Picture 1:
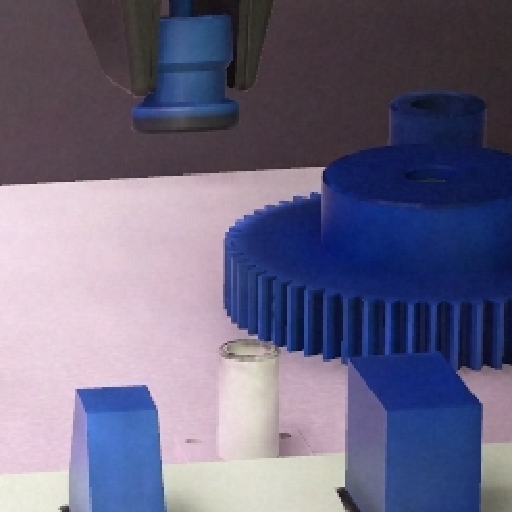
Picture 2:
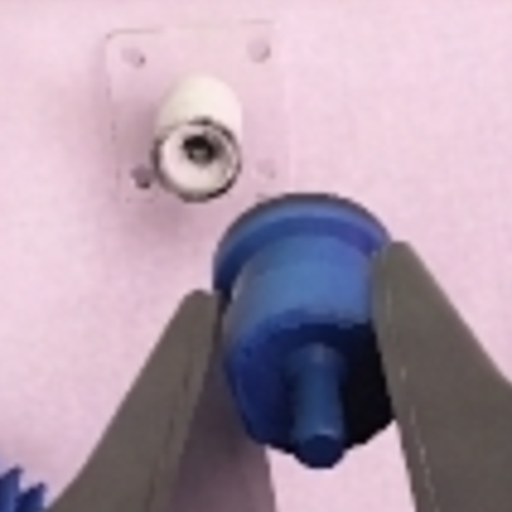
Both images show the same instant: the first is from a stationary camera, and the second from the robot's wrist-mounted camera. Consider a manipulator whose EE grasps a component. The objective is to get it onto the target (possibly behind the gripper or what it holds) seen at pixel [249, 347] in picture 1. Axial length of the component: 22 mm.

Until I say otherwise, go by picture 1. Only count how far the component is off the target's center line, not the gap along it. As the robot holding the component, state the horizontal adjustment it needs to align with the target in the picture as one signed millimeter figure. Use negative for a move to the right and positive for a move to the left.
-8.5 mm
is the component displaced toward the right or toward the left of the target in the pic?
toward the left
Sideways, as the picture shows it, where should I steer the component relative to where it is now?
Further right
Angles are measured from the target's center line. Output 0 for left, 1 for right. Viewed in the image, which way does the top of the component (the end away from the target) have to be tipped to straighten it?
1
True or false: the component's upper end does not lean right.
true
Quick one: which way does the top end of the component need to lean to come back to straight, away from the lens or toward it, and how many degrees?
Toward the lens, 13°
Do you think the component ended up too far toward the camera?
Yes
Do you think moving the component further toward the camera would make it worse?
Yes
